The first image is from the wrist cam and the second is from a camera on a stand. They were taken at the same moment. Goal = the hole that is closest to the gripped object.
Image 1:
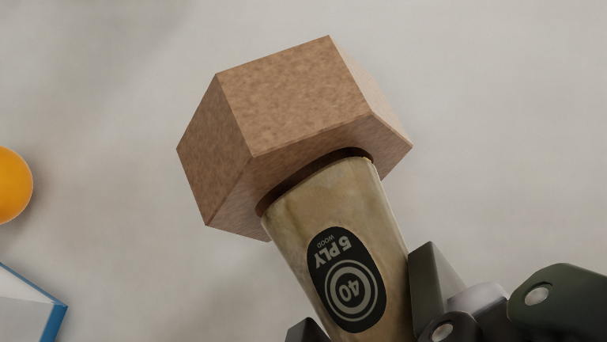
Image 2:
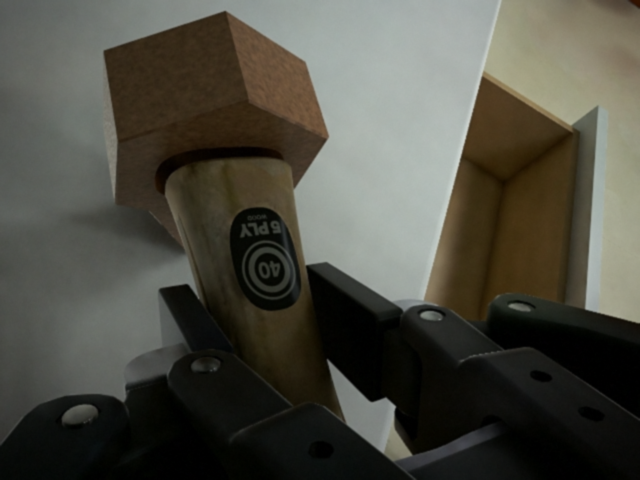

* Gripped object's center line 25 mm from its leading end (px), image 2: (247, 261)

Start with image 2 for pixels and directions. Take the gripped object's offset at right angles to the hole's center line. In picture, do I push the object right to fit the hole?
No

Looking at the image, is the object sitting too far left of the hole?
No
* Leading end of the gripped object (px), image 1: (315, 190)
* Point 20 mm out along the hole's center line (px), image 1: (343, 247)
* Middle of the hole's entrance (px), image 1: (313, 185)
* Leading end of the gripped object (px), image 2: (229, 176)
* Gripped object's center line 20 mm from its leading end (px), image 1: (346, 254)
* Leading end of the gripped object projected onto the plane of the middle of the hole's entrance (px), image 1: (311, 181)
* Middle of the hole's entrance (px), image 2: (221, 172)

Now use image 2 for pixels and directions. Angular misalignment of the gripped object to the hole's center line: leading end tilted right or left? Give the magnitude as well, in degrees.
0.9 deg right
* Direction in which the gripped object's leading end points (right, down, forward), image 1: [-0.40, -0.82, 0.41]
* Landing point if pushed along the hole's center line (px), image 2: (226, 166)
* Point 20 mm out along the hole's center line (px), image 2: (236, 237)

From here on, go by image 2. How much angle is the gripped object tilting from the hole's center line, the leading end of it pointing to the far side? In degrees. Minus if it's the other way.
-1.2

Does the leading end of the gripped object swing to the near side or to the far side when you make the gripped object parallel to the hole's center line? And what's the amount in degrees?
1.2 deg to the far side
